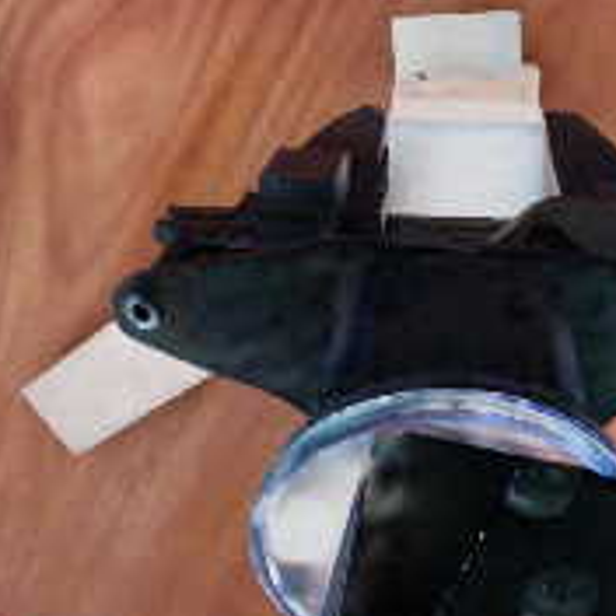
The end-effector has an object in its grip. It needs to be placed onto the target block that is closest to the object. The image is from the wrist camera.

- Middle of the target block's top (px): x=463, y=146
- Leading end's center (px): x=464, y=167
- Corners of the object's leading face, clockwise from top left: x=393, y=98, x=539, y=103, x=531, y=232, x=392, y=227
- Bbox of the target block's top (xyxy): [391, 78, 533, 212]
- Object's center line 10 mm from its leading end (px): x=464, y=183
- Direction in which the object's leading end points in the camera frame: [0.04, -0.33, 0.94]
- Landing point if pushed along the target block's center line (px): x=463, y=158
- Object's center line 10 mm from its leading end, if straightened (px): x=464, y=176
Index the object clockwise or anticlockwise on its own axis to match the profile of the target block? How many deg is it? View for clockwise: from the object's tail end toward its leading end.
6 degrees anticlockwise
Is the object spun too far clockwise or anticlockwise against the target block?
clockwise
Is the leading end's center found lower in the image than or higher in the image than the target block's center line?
Lower
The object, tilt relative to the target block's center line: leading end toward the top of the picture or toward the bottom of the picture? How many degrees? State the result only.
9 degrees up
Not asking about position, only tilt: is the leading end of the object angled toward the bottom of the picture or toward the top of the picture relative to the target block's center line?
Up
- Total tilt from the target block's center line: 9 degrees
